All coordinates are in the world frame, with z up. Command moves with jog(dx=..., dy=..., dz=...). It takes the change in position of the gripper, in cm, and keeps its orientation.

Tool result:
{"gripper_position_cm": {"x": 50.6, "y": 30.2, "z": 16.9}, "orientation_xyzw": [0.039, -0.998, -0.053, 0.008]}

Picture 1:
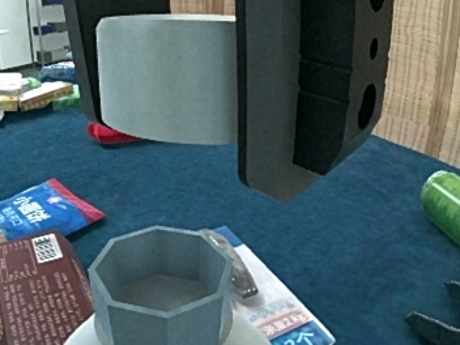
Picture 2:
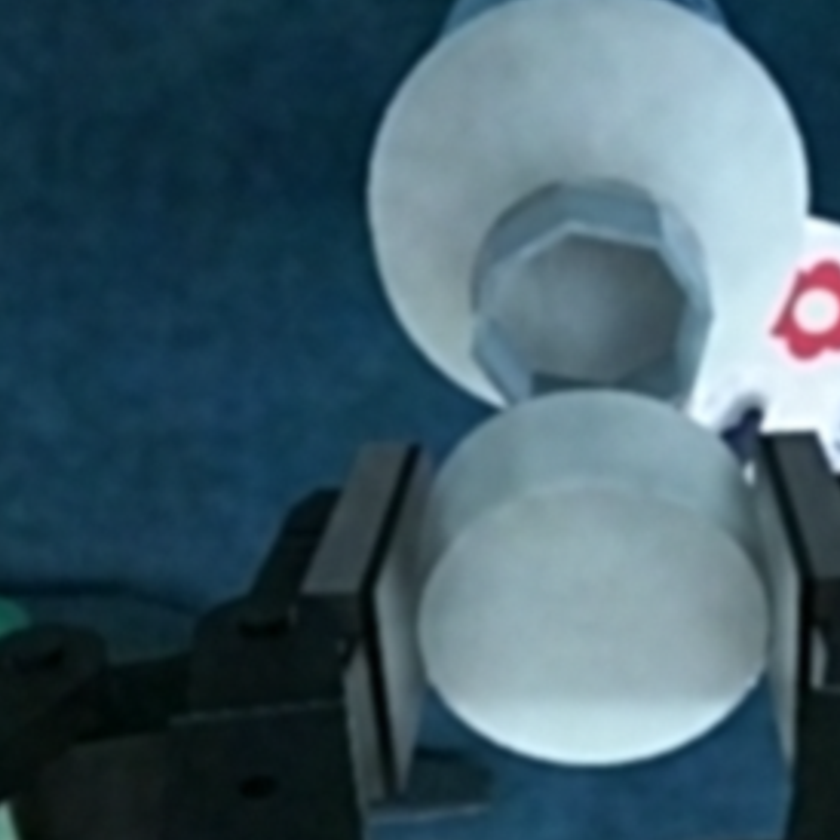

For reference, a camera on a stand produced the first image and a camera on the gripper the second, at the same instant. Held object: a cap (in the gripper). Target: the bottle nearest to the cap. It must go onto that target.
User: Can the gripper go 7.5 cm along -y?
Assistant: jog(dx=0.0, dy=-7.5, dz=0.0)
